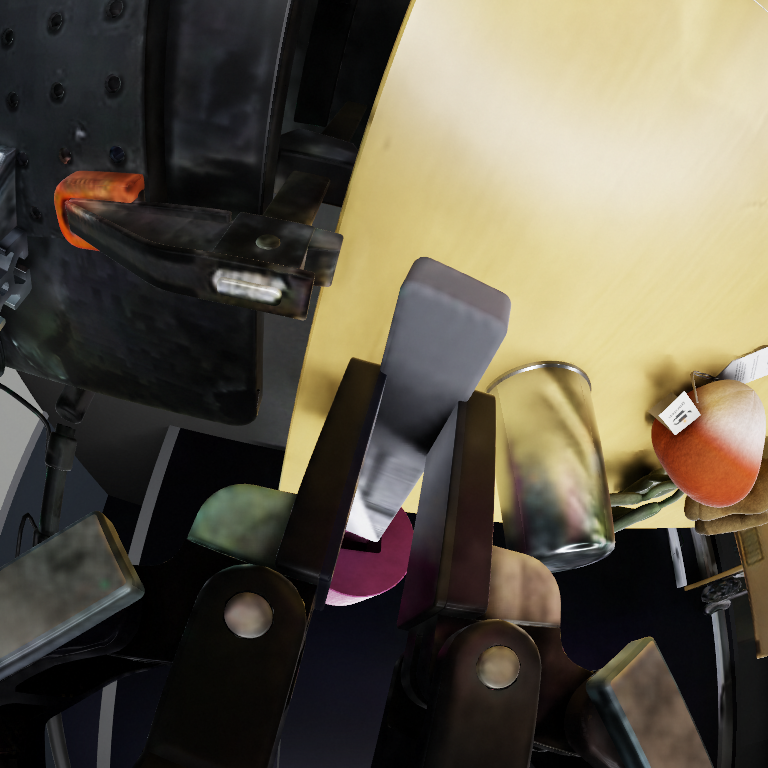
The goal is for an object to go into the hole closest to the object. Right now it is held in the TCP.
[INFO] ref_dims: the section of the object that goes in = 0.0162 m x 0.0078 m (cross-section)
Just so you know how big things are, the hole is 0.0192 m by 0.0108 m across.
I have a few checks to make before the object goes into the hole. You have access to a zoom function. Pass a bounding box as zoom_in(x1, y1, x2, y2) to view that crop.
zoom_in(290, 470, 420, 600)
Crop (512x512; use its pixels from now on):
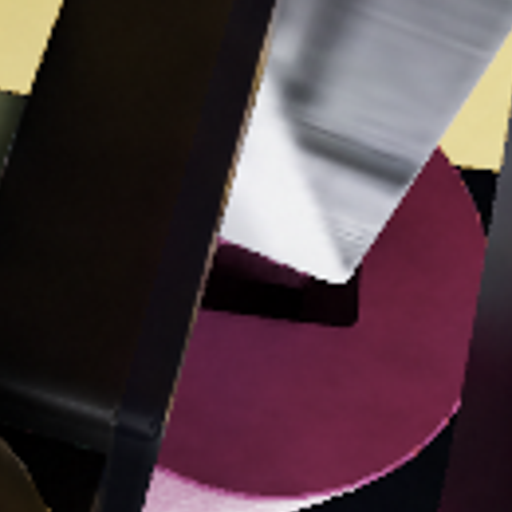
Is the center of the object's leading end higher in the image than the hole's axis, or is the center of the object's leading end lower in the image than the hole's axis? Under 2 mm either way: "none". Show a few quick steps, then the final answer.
Leading end at (284, 227), hole at (270, 268)
Gap along the axis ≈ 1.0 mm
Pushed straight in, it lands at (282, 230)
Its miss has a component of 38.8 px toward the top of the picture
Scale that way ≈ 9.15 px/mm
Offset = 38.8 / 9.15 = 4.2 mm
So: Higher
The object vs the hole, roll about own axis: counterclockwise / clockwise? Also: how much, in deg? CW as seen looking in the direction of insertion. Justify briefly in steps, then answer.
Across its leading end, its midline runs from (214, 200) to (354, 254)
Matched to the hole, that would run from (209, 218) to (358, 235)
So it's rolled about 16° clockwise
So: 16° clockwise
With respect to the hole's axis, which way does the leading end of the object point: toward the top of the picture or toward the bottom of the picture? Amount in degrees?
2° up
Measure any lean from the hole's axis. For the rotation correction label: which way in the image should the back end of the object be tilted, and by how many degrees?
Right, 7°
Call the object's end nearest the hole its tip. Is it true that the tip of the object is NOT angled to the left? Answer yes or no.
yes
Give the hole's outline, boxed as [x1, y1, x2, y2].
[172, 204, 363, 329]
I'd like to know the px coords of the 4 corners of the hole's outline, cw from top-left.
(183, 204), (363, 231), (357, 329), (172, 304)
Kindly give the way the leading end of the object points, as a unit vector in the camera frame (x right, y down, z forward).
[-0.16, 0.57, 0.80]
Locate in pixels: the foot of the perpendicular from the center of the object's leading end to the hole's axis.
(272, 265)
